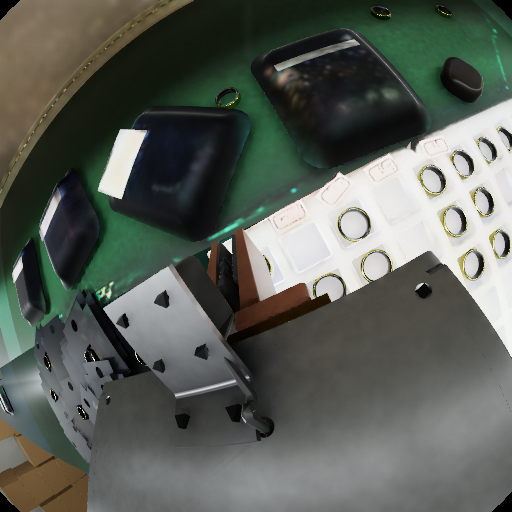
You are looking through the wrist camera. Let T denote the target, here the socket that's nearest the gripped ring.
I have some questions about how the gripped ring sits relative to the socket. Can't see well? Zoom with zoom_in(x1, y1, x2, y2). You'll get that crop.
zoom_in(200, 220, 300, 320)
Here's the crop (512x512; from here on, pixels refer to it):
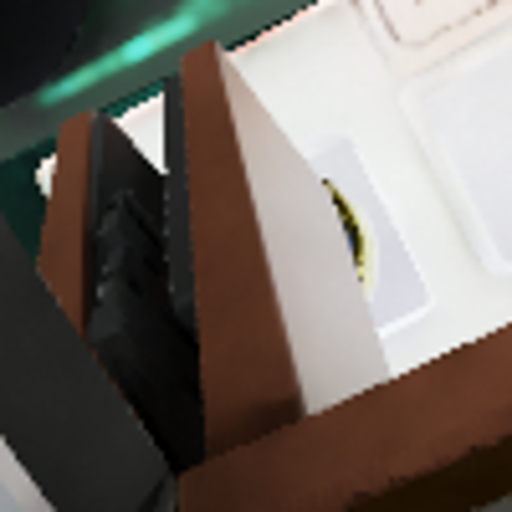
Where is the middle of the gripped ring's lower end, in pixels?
(290,263)
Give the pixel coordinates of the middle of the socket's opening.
(298,260)
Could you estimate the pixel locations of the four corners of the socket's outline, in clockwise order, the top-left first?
(169,215), (341,120), (436,307), (257,395)
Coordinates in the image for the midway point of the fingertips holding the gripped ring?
(199,166)
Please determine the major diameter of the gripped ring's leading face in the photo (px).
184 px
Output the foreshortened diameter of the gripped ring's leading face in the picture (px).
173 px
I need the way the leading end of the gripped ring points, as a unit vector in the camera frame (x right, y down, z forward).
[0.32, 0.12, 0.94]
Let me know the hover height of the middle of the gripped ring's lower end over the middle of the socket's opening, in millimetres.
7.1 mm
